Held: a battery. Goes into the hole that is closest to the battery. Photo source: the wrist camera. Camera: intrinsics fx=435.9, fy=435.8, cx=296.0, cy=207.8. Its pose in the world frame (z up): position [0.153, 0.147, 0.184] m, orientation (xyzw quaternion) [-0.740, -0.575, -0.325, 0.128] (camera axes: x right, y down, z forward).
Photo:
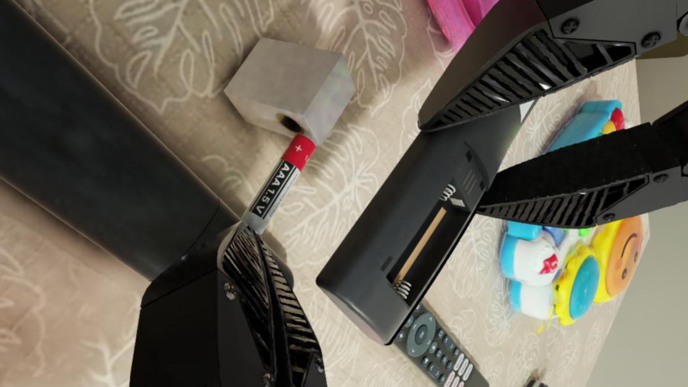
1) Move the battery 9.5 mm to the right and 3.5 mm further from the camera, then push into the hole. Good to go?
Not yet. That move goes the wrong way. Shift the battery 9.5 mm to the left and 3.5 mm further from the camera. Then push it straight in.
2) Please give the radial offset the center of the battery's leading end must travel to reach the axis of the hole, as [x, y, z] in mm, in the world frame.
[-4.6, -3.8, -8.2]
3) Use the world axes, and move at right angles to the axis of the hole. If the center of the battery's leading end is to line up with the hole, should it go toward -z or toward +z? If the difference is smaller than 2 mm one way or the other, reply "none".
-z
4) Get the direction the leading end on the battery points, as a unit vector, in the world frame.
[-0.63, 0.77, 0.00]
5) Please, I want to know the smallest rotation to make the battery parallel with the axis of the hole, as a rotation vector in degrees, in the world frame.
[0, 0, 0]
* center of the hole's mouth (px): (289, 123)
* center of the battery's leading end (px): (307, 139)
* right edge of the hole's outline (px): (301, 131)
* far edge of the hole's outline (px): (287, 128)
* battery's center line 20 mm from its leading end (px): (282, 178)
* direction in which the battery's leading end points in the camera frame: [0.51, -0.83, 0.22]
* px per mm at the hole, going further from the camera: 0.9
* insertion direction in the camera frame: [0.51, -0.83, 0.22]
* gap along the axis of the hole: 2.9 mm
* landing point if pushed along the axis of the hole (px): (310, 133)
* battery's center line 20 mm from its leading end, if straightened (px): (282, 178)
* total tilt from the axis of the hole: 0 degrees
